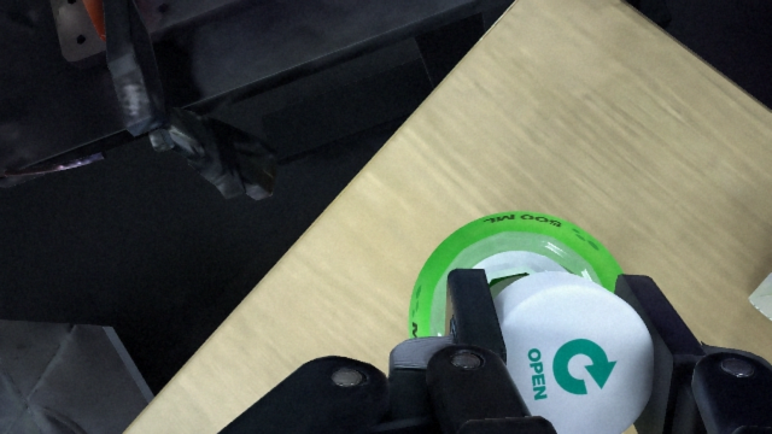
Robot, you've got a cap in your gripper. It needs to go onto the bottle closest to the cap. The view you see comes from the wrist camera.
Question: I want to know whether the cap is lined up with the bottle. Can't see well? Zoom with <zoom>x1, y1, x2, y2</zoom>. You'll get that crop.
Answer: <zoom>440, 134, 740, 434</zoom>
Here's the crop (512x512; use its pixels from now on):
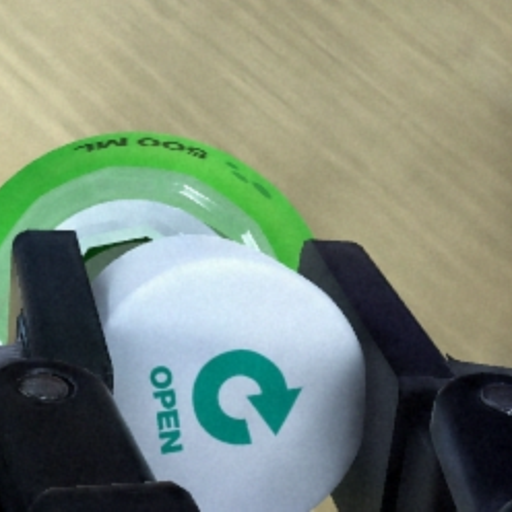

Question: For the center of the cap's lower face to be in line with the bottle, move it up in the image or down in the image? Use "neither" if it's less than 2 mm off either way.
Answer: up

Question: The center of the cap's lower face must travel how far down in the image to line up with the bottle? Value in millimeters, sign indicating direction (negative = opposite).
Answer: -6.7

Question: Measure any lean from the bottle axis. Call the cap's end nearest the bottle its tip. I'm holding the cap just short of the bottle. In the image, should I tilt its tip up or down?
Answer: Down

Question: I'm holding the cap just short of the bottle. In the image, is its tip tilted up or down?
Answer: Up

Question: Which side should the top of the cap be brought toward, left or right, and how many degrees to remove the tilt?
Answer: Left, 10°

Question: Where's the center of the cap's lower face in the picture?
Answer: (190, 360)

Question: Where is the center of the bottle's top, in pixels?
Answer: (130, 308)

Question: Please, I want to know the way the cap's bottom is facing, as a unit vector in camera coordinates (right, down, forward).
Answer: [0.01, -0.03, 1.00]

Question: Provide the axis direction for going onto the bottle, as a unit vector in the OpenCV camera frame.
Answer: [0.18, 0.16, 0.97]

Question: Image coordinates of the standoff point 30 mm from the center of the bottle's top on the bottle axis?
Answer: (124, 295)

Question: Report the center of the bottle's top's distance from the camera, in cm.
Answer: 18.2 cm

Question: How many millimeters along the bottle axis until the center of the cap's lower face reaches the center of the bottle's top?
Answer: Can't tell exactly when looking along the axis: roughly 0 to 18 mm. A side view would help.

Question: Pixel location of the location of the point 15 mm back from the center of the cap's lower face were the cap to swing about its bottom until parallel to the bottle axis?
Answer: (192, 358)

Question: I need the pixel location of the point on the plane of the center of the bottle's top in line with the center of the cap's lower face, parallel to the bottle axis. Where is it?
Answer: (188, 361)

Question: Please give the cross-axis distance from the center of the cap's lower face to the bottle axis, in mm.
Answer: 9.7
